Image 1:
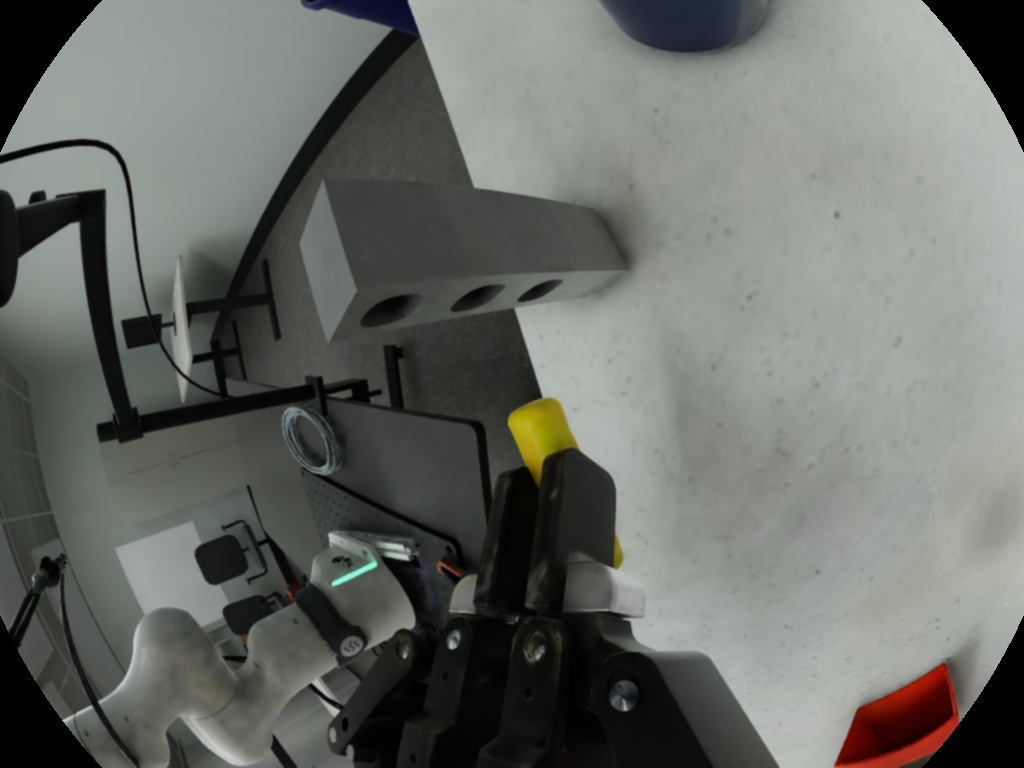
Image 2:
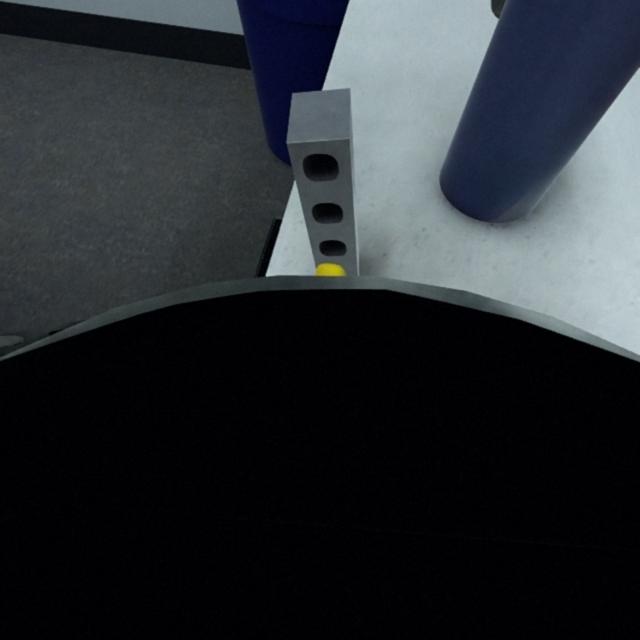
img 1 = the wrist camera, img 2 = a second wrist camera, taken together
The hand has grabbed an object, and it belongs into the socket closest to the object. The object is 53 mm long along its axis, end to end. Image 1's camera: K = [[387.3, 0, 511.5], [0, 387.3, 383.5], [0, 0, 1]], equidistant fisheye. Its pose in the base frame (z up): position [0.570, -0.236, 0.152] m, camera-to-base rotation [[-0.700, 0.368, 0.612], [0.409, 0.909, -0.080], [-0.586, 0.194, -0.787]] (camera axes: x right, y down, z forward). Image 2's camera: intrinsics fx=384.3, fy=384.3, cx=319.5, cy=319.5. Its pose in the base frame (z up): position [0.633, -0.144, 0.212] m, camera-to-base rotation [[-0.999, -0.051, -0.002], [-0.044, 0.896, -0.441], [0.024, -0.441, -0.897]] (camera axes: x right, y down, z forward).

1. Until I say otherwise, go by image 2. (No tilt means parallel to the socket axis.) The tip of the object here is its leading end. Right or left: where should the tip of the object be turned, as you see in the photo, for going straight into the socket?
left
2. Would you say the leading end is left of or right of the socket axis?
Right
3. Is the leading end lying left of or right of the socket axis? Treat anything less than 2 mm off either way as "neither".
Right
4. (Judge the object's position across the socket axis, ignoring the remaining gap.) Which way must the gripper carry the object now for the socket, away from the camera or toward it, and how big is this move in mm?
Away from the camera, 2 mm.
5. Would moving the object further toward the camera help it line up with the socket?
No
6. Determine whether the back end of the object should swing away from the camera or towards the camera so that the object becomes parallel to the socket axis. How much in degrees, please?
4° towards
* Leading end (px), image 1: (529, 403)
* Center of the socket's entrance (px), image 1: (478, 298)
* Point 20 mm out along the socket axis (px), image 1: (507, 363)
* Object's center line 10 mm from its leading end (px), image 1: (545, 439)
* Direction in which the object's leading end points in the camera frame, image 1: [-0.41, -0.91, 0.00]
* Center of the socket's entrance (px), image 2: (327, 214)
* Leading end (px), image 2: (331, 268)
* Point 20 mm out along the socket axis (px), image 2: (325, 248)
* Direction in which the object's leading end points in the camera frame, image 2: [0.10, -0.92, 0.38]
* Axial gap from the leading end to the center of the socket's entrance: 32 mm
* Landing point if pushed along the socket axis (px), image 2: (333, 211)
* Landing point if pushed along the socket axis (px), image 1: (479, 293)
